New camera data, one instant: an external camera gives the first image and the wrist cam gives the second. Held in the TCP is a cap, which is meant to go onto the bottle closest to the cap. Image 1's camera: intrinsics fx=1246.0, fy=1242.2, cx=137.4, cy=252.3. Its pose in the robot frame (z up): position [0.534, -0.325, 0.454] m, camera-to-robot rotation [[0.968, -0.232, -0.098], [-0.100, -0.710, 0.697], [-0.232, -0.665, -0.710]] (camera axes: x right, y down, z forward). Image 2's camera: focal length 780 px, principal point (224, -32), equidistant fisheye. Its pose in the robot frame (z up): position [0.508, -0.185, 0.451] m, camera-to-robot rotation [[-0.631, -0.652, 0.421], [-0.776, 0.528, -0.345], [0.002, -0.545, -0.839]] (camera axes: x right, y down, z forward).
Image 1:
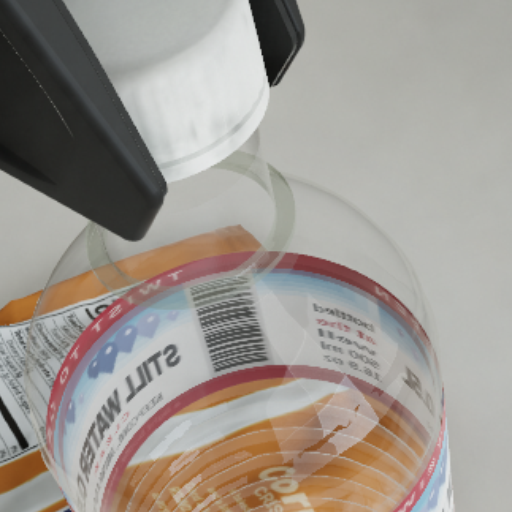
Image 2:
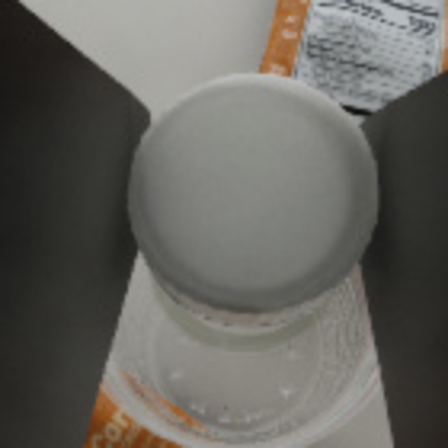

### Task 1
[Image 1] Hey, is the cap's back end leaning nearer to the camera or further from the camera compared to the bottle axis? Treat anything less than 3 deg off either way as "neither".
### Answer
neither
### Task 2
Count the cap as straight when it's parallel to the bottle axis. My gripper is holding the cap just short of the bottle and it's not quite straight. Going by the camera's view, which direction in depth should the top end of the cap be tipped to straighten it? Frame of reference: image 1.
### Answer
Toward the camera
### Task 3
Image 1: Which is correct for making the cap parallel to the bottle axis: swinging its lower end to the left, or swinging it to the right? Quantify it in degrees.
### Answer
left, 1 deg
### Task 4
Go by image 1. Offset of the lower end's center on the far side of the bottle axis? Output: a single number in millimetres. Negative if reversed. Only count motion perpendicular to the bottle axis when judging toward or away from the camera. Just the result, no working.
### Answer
-0.5
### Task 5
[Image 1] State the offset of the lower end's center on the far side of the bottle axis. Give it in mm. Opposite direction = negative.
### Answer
-0.5
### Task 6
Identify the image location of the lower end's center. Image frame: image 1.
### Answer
(157, 108)
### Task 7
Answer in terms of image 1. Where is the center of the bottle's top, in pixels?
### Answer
(187, 219)
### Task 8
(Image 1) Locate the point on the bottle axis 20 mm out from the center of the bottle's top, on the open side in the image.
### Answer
(155, 111)
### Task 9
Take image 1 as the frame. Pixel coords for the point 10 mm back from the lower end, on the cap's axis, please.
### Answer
(137, 45)
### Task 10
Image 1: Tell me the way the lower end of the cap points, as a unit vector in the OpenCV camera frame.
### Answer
[0.25, 0.68, 0.69]
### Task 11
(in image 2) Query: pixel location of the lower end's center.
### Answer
(251, 217)
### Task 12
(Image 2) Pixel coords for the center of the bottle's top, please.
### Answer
(245, 255)
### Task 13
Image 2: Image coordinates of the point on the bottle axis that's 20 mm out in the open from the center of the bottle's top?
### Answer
(250, 223)
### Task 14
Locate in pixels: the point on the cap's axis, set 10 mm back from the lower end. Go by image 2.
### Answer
(253, 197)
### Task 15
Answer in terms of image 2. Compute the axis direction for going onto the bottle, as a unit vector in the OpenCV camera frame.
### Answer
[0.00, 0.54, 0.84]
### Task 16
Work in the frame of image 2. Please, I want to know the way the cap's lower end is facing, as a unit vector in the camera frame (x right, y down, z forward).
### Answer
[0.01, 0.52, 0.85]
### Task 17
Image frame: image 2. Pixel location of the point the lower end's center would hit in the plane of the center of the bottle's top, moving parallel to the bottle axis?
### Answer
(246, 251)
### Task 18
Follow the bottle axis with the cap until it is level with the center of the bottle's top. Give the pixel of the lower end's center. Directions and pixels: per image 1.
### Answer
(190, 221)
